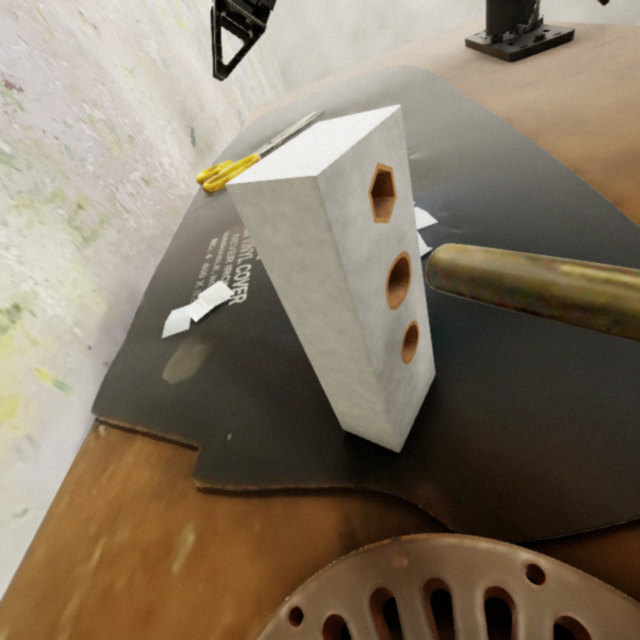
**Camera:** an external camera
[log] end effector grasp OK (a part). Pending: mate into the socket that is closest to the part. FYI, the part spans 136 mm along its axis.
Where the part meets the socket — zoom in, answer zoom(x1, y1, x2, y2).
zoom(320, 90, 640, 410)
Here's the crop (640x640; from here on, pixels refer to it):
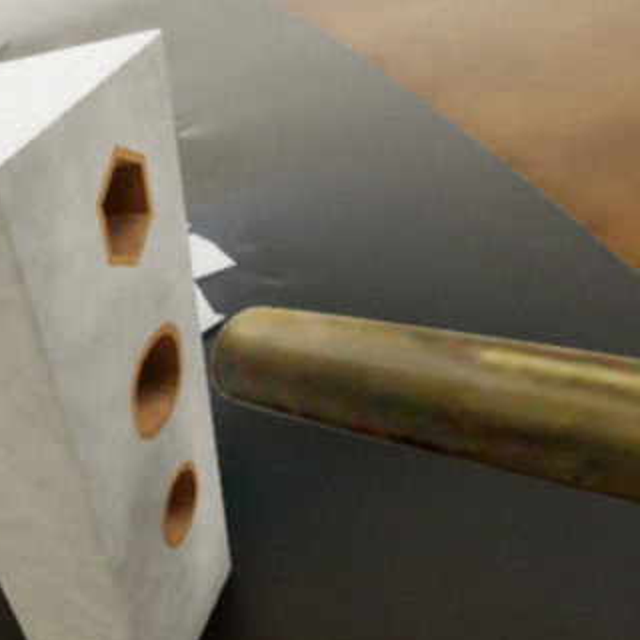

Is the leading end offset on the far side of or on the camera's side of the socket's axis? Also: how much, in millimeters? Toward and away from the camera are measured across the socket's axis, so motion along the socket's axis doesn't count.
camera's side, 1 mm

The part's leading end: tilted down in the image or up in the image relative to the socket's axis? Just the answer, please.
up

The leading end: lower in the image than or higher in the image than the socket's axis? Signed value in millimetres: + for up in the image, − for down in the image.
5

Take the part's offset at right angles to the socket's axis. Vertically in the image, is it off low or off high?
High

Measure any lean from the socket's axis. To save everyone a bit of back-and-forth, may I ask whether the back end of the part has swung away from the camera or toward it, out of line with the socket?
Toward

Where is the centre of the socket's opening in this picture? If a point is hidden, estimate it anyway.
(158, 381)

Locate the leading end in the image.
(226, 350)

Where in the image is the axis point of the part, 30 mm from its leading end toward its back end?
(503, 404)

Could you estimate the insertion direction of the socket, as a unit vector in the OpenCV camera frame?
[-0.80, -0.17, 0.58]

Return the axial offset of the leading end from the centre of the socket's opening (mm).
9 mm

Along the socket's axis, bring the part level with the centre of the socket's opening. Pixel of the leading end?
(161, 345)

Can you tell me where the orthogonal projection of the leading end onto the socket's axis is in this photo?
(222, 388)
